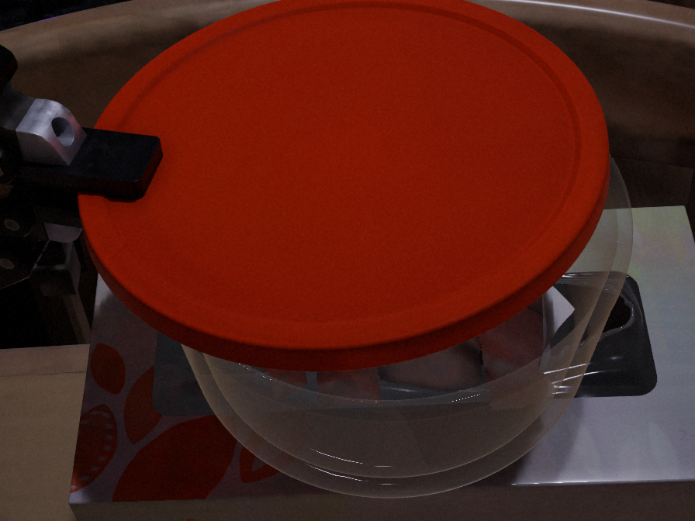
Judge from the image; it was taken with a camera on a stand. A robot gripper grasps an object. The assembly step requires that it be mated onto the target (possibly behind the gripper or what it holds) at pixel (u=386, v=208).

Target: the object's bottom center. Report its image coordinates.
(340, 166)

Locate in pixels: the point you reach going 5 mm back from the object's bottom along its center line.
(338, 154)

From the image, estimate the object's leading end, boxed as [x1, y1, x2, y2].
[82, 9, 609, 373]

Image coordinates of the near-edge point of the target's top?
(396, 412)

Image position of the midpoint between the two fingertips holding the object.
(156, 187)

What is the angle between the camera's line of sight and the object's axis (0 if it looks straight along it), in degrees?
48°

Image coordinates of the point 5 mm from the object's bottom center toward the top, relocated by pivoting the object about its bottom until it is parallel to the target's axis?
(339, 154)

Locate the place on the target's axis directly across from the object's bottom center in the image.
(385, 170)

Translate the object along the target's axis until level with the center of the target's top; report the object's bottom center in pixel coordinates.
(342, 204)

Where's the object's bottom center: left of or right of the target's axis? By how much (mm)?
left, 13.7 mm

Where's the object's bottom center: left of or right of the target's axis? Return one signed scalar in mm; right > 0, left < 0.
-13.7

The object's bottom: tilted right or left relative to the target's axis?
right

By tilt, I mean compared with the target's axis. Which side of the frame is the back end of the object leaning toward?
Left

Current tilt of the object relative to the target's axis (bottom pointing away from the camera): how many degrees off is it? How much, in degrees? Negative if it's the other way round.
-3

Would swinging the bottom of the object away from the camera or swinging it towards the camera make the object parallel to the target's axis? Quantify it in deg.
away, 3°

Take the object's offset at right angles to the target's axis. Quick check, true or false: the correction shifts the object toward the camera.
True
